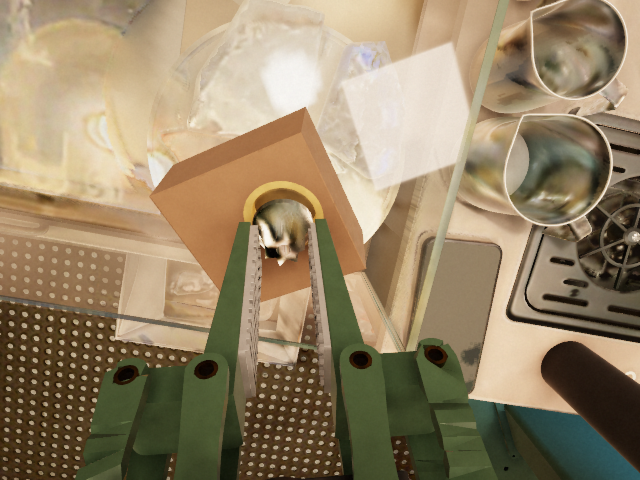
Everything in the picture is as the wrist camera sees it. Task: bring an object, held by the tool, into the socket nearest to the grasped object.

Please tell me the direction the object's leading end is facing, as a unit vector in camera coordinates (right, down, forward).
[-0.08, -0.62, 0.78]

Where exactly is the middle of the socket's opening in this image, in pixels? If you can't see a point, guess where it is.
(283, 217)

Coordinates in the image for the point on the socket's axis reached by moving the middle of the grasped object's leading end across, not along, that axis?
(282, 221)

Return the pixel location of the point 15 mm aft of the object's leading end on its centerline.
(283, 245)

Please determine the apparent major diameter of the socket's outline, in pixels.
66 px

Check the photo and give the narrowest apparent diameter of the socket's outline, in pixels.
55 px

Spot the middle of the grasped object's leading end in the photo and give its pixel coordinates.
(283, 224)

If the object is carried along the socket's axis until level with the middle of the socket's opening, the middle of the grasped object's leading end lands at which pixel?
(283, 220)

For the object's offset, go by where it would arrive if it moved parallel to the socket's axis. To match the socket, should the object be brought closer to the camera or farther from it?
Closer

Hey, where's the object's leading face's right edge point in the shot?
(312, 227)

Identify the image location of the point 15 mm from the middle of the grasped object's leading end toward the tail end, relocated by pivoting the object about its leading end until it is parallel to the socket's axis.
(279, 243)

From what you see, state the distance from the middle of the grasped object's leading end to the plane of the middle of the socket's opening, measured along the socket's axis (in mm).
3 mm
